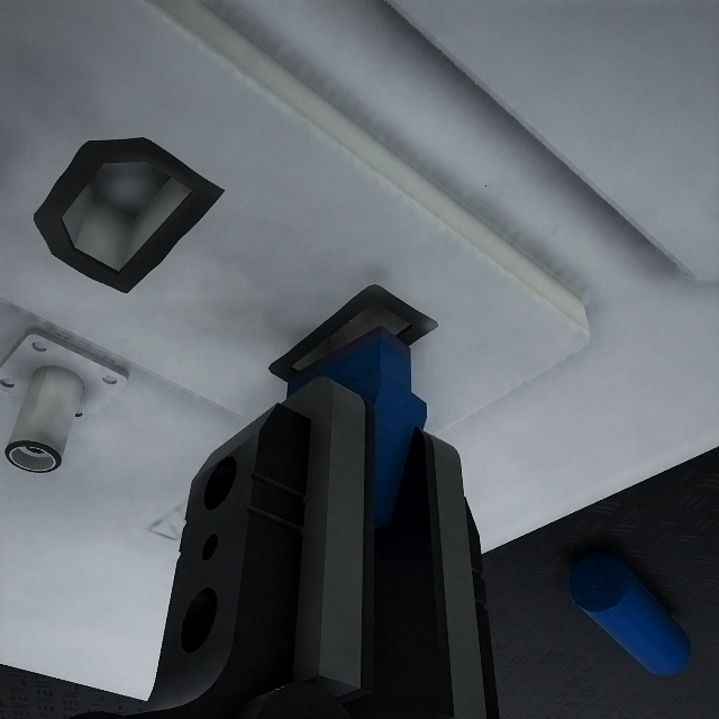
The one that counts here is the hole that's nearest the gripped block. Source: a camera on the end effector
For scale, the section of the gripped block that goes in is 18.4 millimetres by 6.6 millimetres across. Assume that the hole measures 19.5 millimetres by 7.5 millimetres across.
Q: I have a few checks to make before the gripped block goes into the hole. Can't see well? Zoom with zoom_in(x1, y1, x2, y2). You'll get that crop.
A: zoom_in(210, 220, 440, 450)
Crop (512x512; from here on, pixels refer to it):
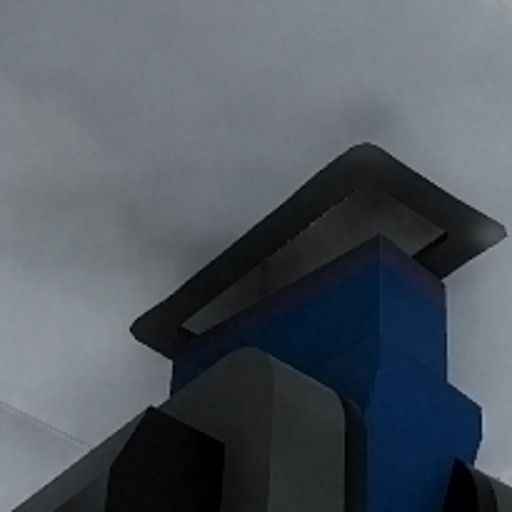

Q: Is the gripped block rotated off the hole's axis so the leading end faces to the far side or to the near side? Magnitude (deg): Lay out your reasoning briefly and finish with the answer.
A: If it were straight, the gripped block would be seen about 50° from end-on
It's seen about 51° from end-on
Its rear end leans 51 - 50 = 1° to the far side, so its leading end points to the near side
Final answer: near side, 1°

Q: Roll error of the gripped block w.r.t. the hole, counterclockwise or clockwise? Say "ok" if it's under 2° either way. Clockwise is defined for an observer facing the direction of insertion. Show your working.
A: Across its leading end, its midline runs from (207, 371) to (414, 258)
Matched to the hole, that would run from (219, 378) to (402, 250)
So it's rolled about 7° clockwise
Final answer: clockwise

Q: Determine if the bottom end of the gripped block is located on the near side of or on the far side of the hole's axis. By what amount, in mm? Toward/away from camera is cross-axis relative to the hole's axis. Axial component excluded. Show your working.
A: Leading end at (306, 317), hole at (308, 284)
Gap along the axis ≈ 1.2 mm
Pushed straight in, it lands at (306, 303)
Its miss has a component of 19.1 px to the far side
Scale that way ≈ 10.0 px/mm
Offset = 19.1 / 10.0 = 1.9 mm
Final answer: far side, 1.9 mm
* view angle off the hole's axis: 49°
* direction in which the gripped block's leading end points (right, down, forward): [0.03, -0.77, 0.64]
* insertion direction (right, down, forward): [0.01, -0.76, 0.65]
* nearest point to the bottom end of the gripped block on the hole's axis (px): (307, 298)
